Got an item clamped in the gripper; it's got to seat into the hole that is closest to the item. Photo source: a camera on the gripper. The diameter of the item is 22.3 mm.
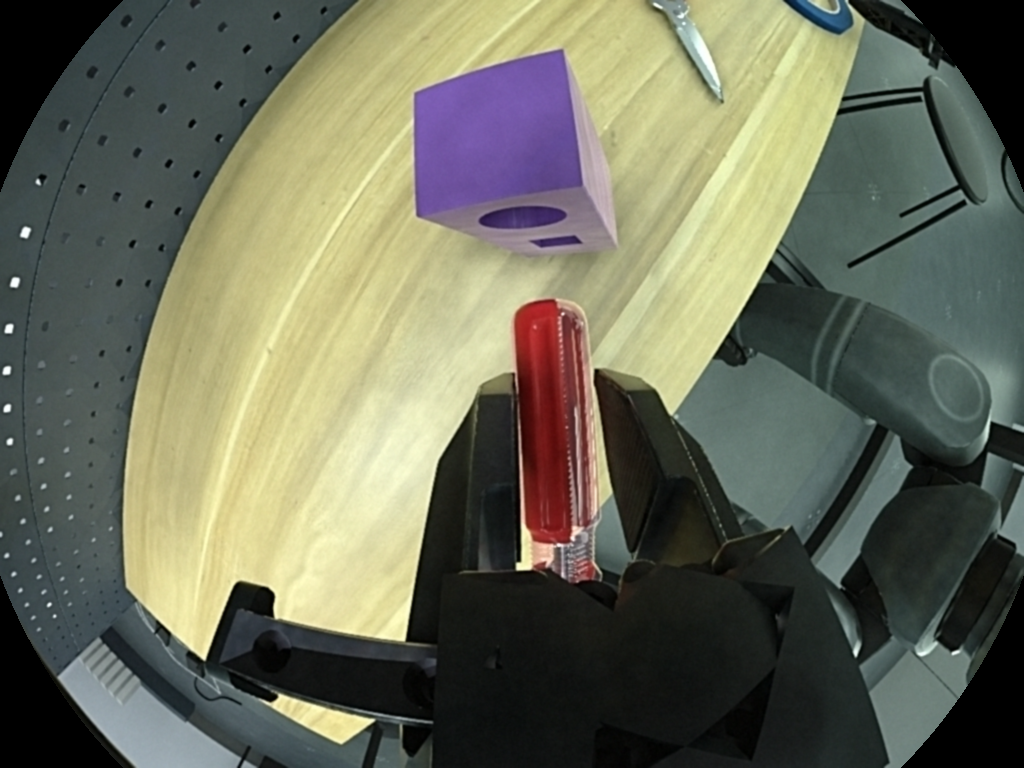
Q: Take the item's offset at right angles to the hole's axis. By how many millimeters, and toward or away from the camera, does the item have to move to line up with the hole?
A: 8 mm toward the camera.
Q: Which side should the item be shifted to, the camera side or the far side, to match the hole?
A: The camera side, 8 mm.
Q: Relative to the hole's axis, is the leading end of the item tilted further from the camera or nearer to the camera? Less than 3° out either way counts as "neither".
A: Further
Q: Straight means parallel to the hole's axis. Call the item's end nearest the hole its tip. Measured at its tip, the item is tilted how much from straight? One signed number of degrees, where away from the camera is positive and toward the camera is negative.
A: +17°
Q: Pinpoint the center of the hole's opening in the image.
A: (522, 218)
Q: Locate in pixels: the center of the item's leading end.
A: (547, 306)
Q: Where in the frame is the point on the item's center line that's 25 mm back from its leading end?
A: (553, 391)
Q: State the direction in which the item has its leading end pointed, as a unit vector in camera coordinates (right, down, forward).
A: [-0.06, -0.99, 0.12]
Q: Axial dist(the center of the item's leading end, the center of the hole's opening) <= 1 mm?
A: No
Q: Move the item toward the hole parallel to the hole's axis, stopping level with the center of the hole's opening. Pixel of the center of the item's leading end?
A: (540, 224)
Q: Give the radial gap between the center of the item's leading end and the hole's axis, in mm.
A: 9
